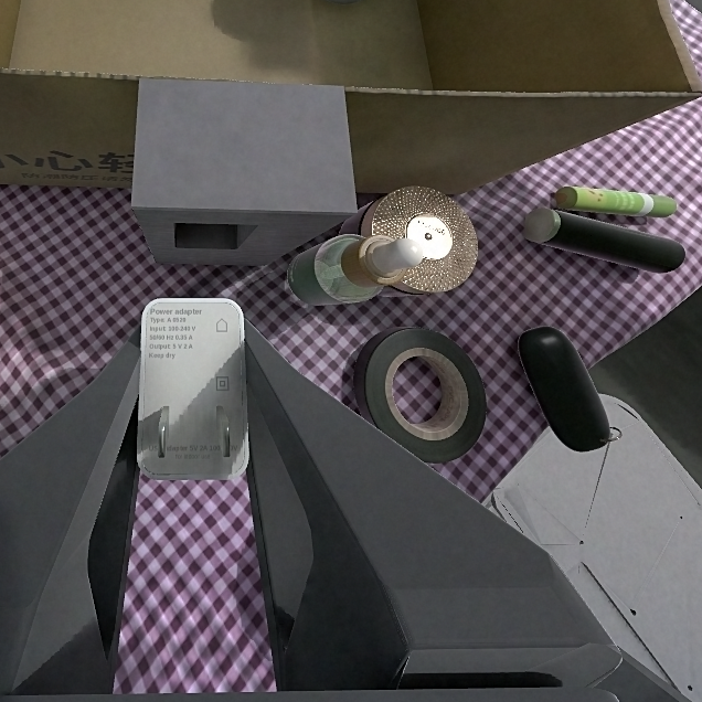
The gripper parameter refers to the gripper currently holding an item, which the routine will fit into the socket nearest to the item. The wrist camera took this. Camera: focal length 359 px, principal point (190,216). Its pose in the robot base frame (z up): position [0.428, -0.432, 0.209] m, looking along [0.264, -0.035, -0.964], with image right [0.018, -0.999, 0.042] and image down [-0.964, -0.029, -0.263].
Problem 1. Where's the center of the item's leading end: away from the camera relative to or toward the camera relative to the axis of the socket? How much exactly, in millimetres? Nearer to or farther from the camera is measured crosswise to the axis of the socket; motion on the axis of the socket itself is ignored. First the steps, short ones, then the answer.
Leading end at (191,302), socket at (210,238)
Gap along the axis ≈ 24.3 mm
Pushed straight in, it lands at (192,227)
Its miss has a component of 10.9 px toward the camera
Scale that way ≈ 0.62 px/mm
Offset = 10.9 / 0.62 = 17.6 mm
Answer: toward, 17.6 mm

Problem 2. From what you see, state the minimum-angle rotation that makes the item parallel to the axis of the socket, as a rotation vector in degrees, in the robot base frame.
[0, -1, -1]

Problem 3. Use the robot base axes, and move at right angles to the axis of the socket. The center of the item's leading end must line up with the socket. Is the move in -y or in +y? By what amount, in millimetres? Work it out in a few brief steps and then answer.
Move right ≈ 6.3 mm, along [0.00, -1.00, 0.07]
Move away from the camera ≈ 17.7 mm, along [0.00, -0.07, -1.00]
y: 6.3 × -1.0 + 17.7 × -0.07 = -7.5 mm
Answer: -y, 7.5 mm

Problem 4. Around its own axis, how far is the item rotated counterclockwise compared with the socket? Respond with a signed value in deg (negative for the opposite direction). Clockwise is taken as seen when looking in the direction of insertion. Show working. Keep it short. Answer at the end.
Across its leading end, its midline runs from (155,302) to (227,302)
Matched to the socket, that would run from (154,302) to (227,302)
So it's rolled about 1° counterclockwise
Answer: 1

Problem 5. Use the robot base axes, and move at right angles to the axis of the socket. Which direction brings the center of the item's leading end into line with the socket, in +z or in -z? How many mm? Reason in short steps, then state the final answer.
Move right ≈ 6.3 mm, along [0.00, -1.00, 0.07]
Move away from the camera ≈ 17.7 mm, along [0.00, -0.07, -1.00]
z: 6.3 × 0.07 + 17.7 × -1.0 = -17.3 mm
Answer: -z, 17.3 mm

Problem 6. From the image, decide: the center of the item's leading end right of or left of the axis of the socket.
left

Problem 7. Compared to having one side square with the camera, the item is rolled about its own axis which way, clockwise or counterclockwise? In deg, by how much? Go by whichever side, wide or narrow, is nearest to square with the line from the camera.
clockwise, 1 deg

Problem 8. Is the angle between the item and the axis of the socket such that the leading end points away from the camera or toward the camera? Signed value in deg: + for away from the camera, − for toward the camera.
1

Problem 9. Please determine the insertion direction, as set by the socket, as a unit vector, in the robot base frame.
[1.00, 0.00, 0.00]
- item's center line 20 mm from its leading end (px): (191,370)
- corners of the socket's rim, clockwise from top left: (173,222), (258,224), (236,249), (175,248)
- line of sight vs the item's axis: 87 deg
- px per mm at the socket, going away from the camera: 0.5
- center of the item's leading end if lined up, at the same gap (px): (210,304)
